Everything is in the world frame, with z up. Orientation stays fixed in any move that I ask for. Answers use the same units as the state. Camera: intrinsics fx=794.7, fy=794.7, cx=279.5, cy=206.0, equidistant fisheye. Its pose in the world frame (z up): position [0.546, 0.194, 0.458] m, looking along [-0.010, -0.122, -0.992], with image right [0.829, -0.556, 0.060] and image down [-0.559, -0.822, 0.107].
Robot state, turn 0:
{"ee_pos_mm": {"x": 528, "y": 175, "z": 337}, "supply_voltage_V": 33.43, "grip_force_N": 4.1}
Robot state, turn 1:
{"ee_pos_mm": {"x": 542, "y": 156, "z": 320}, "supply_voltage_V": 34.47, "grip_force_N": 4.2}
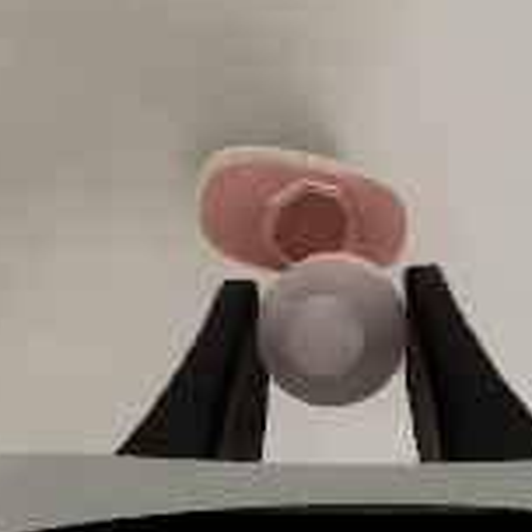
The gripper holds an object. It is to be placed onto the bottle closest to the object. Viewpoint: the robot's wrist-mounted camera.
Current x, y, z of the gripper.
{"x": 542, "y": 156, "z": 320}

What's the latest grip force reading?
4.2 N

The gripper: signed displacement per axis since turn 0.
{"x": 14, "y": -19, "z": -17}

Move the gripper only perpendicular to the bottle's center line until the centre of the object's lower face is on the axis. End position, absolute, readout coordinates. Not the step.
{"x": 548, "y": 169, "z": 320}
